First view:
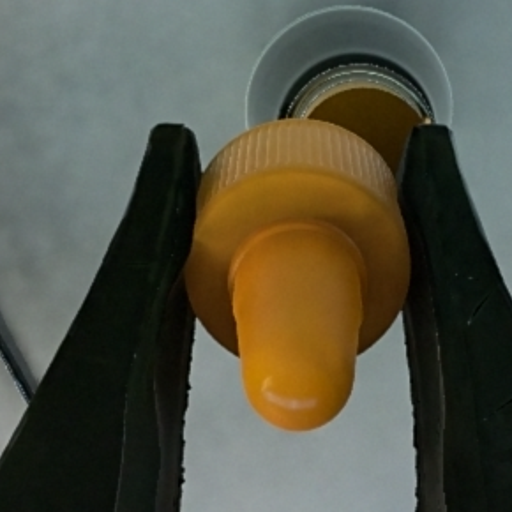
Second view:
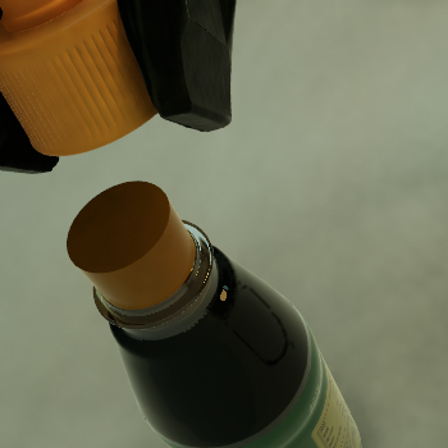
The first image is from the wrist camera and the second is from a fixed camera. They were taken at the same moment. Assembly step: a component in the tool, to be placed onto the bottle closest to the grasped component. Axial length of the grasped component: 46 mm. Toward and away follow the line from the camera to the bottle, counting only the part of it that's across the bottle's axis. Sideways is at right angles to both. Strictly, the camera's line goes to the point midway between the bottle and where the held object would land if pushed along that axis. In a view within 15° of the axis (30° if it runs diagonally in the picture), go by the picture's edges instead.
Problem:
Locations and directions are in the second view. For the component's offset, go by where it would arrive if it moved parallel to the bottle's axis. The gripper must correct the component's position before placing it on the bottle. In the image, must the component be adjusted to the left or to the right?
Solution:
To the left

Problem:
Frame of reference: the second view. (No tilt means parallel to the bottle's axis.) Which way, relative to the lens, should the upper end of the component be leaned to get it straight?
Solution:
Toward the lens

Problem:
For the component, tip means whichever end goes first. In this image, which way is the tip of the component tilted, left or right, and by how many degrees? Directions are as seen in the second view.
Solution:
Left, 3.9 degrees
